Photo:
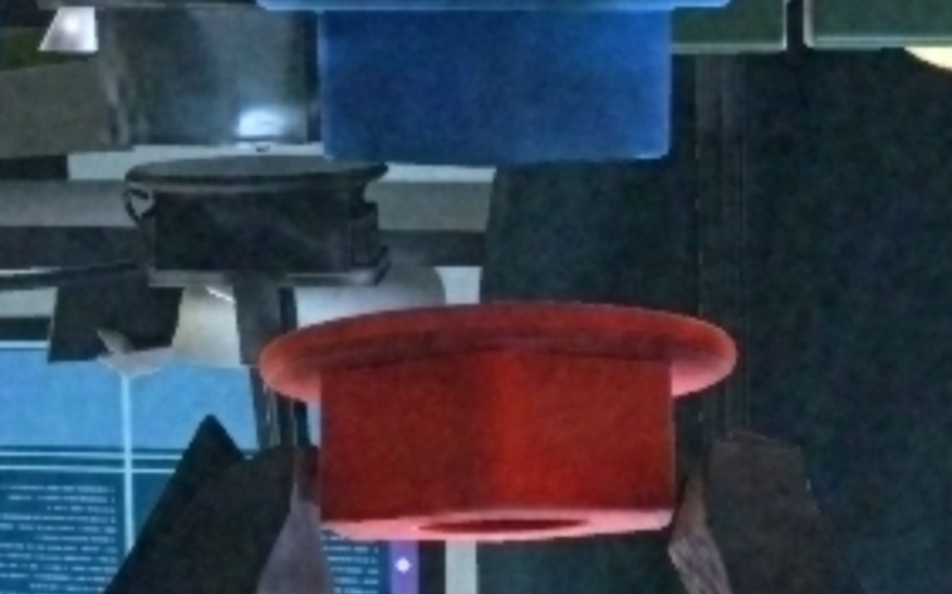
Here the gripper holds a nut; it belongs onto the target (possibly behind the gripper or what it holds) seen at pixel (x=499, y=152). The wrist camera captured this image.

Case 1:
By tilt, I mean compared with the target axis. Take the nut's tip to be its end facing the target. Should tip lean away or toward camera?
toward
